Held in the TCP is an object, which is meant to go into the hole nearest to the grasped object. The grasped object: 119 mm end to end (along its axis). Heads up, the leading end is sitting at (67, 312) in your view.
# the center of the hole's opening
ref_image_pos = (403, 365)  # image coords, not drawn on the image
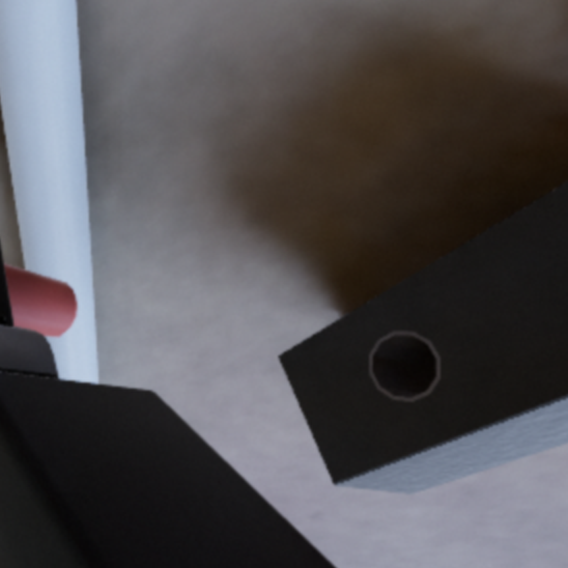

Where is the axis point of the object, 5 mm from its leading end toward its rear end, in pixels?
(46, 307)

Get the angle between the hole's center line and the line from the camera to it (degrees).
35

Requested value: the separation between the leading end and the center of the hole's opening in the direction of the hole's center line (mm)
115.1

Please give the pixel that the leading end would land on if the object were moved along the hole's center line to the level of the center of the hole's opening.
(445, 382)

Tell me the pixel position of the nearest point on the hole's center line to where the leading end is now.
(43, 296)

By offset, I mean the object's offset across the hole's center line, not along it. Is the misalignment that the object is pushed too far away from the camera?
No

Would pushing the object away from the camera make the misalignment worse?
No

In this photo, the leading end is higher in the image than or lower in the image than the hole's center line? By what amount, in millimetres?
2.4 mm lower

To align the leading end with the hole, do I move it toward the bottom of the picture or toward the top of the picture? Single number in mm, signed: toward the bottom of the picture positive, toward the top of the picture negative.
-2.4
